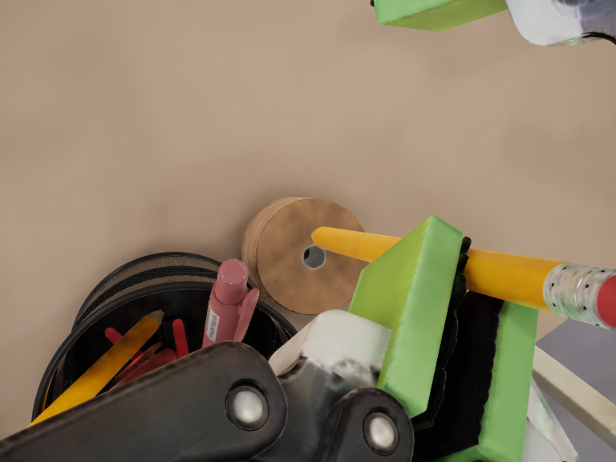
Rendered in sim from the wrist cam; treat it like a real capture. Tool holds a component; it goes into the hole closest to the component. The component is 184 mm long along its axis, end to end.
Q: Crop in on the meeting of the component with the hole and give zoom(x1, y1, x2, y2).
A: zoom(240, 170, 350, 280)
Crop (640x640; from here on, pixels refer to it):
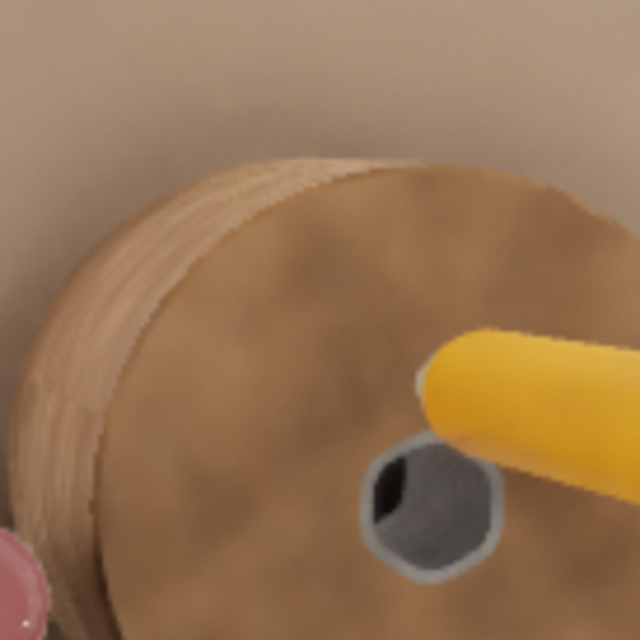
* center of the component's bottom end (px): [418, 379]
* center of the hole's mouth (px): [432, 507]
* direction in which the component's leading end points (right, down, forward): [-0.20, -0.04, 0.98]

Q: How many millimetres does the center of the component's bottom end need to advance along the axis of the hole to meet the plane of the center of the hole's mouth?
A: Unclear when looking along the axis: probably 0 to 15 mm. A side view would settle it.
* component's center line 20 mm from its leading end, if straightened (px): [494, 400]
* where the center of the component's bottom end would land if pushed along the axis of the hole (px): [405, 376]

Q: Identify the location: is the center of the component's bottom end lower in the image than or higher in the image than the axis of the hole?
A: higher

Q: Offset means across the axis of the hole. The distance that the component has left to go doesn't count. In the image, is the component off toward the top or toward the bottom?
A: Top
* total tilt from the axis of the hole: 1°
